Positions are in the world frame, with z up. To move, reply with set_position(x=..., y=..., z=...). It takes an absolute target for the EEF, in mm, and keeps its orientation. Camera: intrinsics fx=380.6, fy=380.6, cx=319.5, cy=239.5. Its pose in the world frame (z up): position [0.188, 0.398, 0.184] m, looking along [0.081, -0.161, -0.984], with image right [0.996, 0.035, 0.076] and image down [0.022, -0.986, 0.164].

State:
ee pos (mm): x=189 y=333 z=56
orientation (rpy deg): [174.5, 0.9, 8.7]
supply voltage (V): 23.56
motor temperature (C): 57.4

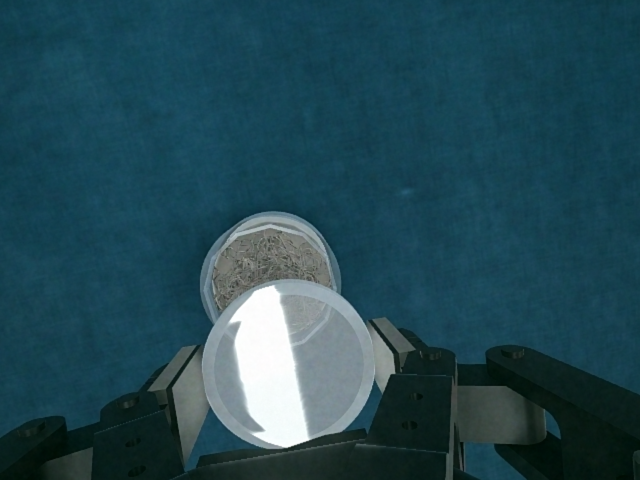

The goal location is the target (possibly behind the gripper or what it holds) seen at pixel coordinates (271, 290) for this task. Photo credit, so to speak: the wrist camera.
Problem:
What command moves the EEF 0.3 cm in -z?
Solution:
set_position(x=189, y=333, z=53)
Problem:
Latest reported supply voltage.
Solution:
23.56 V
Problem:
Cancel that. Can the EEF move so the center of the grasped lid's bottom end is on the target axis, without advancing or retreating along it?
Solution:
set_position(x=181, y=353, z=56)
